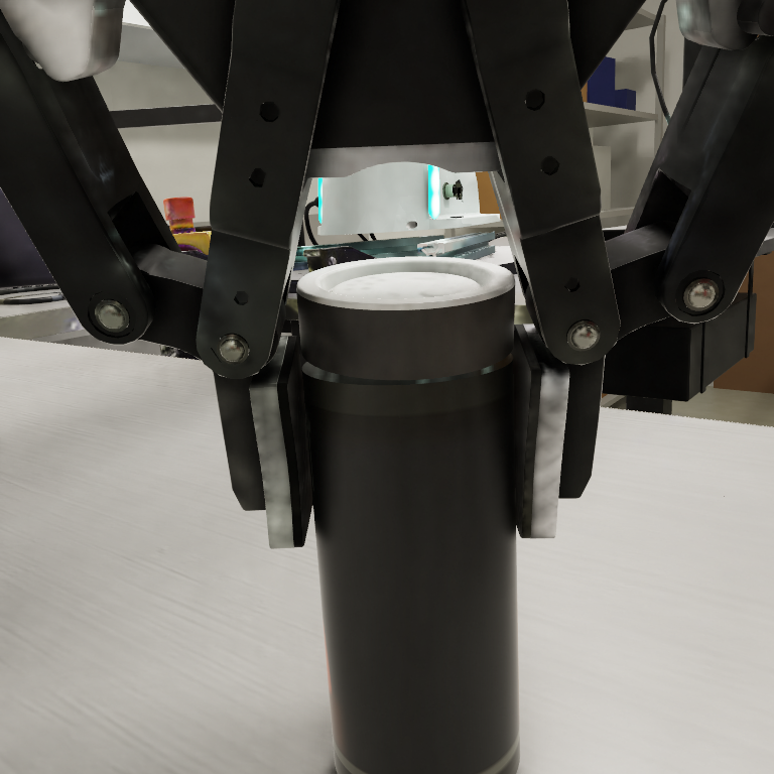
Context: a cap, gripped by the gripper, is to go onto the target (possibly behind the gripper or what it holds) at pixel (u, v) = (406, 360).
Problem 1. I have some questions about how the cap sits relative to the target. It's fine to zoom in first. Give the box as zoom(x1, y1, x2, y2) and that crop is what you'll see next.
zoom(200, 170, 630, 600)
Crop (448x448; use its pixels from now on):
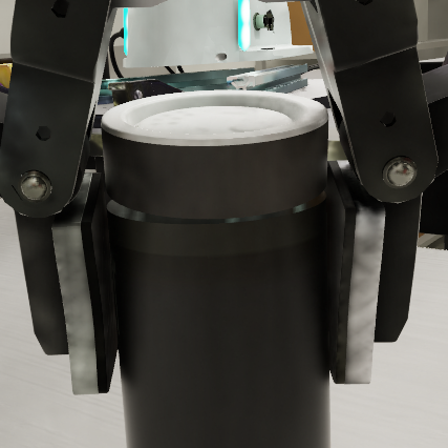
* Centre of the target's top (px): x=215, y=197
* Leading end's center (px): x=215, y=181
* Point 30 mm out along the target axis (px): x=207, y=30
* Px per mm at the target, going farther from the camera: 1.1
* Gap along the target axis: 3.0 mm
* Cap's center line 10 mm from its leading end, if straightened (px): x=213, y=126
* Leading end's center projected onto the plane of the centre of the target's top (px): x=216, y=197
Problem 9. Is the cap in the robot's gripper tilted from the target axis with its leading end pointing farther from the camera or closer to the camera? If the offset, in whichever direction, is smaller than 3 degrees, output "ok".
Farther
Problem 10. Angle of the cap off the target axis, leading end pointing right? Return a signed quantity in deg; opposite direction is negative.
-1
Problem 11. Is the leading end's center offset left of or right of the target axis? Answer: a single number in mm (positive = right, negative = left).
0.2
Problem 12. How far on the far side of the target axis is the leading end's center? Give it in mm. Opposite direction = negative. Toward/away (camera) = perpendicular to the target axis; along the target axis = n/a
0.5
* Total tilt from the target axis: 7 degrees
